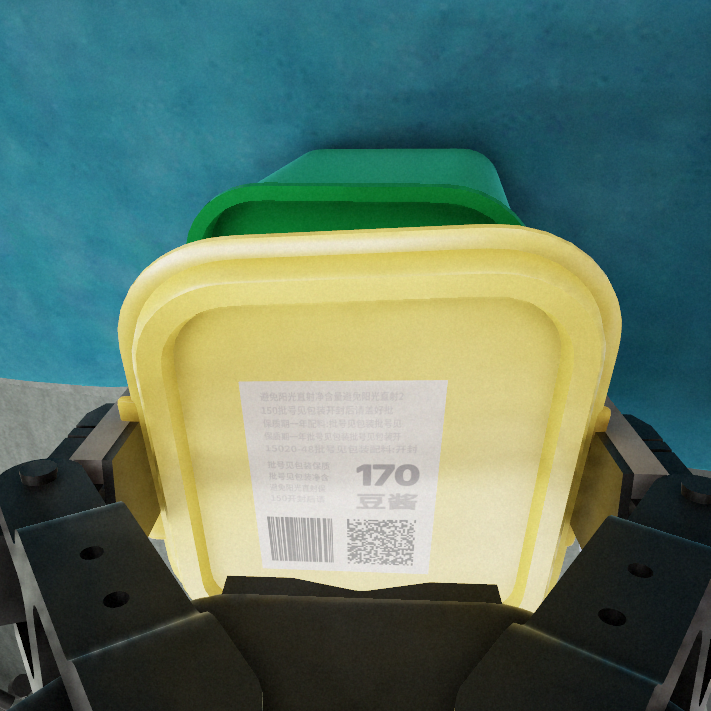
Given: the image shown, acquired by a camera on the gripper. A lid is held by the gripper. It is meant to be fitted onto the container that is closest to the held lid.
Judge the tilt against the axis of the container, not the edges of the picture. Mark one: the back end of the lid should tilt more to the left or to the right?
left

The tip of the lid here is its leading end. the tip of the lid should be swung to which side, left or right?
right

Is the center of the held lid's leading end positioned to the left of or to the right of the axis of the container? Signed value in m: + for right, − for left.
0.006

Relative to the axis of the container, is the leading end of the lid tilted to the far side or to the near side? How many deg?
near side, 3 degrees

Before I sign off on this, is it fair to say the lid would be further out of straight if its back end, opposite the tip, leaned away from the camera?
Yes

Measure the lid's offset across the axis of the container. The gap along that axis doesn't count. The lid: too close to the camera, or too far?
Too close

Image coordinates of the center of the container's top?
[354, 384]

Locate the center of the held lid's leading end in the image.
[360, 464]

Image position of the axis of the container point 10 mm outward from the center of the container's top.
[344, 412]

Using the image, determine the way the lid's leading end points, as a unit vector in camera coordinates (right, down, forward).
[0.05, -0.61, 0.79]

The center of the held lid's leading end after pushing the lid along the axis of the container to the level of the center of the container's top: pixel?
[390, 355]
